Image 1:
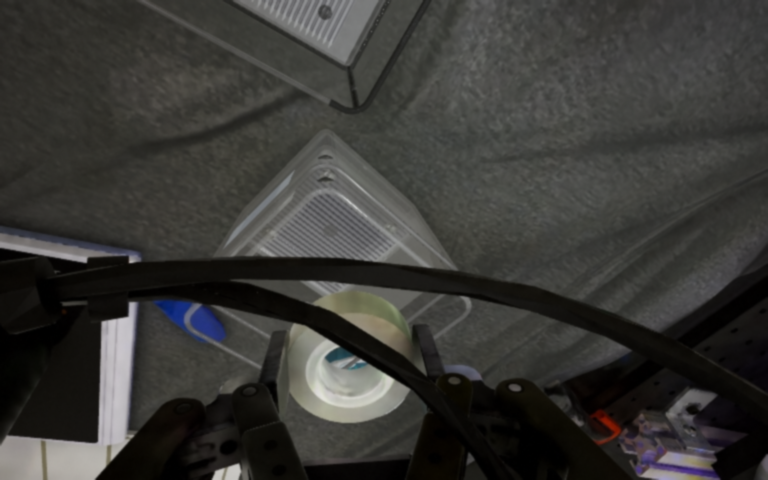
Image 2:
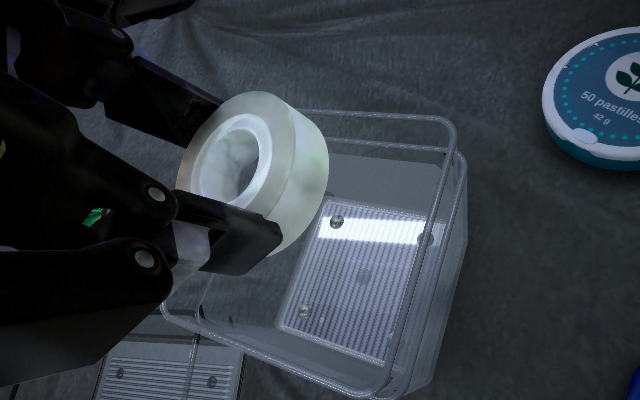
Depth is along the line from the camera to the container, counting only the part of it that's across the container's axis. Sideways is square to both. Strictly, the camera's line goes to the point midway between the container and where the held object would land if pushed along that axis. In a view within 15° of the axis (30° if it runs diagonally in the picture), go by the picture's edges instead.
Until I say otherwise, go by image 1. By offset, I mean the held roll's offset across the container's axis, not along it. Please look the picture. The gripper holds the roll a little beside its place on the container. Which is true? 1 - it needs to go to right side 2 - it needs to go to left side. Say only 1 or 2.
2

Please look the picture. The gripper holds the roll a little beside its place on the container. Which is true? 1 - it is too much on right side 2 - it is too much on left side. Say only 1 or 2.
1

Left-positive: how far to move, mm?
7.9 mm

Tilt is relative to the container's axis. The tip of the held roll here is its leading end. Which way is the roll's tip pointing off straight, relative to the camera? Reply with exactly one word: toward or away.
away
